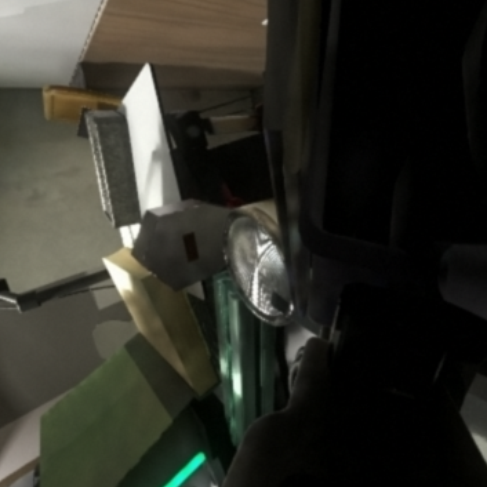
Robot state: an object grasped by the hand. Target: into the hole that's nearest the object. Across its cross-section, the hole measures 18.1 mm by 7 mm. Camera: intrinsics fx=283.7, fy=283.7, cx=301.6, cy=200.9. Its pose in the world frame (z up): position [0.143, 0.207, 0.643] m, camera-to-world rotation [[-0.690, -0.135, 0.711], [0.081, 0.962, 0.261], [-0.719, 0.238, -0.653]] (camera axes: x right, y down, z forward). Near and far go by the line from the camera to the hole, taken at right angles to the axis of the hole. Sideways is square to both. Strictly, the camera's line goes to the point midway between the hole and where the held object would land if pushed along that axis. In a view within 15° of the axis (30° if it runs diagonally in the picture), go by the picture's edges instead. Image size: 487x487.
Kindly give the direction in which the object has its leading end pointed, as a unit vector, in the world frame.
[1.00, 0.00, 0.03]
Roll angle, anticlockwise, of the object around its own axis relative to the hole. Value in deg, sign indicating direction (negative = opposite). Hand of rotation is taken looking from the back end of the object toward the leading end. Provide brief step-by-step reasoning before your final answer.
Across its leading end, its midline runs from (270, 304) to (275, 280)
Matched to the hole, that would run from (274, 302) to (271, 282)
So it's rolled about 23° clockwise
Final answer: -23
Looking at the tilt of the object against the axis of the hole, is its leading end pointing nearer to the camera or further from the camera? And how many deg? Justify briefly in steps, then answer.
If it were straight, the object would be seen about 46° from end-on
It's seen about 47° from end-on
Its back end leans 47 - 46 = 1° further from the camera, so its leading end points nearer to the camera
Final answer: Nearer, 1 degree
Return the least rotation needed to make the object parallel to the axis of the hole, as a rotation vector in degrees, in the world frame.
[0, 1, 0]
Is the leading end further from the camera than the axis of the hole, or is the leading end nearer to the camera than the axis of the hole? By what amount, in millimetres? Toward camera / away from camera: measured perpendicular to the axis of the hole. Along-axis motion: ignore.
Further, 4.7 mm
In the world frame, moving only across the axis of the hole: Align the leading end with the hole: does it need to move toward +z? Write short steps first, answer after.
Move toward the bottom of the picture ≈ 1.7 mm, along [0.00, 0.66, 0.75]
Move further from the camera ≈ -4.7 mm, along [0.00, 0.75, -0.66]
z: 1.7 × 0.75 + -4.7 × -0.66 = 4.4 mm
Final answer: Yes
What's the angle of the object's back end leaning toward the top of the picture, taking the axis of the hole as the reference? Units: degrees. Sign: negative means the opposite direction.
1
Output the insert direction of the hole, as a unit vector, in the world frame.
[1.00, 0.00, 0.00]
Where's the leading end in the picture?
(273, 292)
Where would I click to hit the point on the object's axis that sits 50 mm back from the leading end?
(362, 341)
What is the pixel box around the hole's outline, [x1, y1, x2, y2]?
[183, 233, 198, 261]
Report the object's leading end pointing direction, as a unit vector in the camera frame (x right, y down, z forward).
[-0.71, -0.13, 0.69]
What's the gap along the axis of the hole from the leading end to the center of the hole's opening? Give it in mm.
83.6 mm
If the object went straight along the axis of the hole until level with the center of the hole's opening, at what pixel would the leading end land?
(197, 248)
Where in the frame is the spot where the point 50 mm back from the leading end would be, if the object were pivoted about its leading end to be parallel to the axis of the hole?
(360, 344)
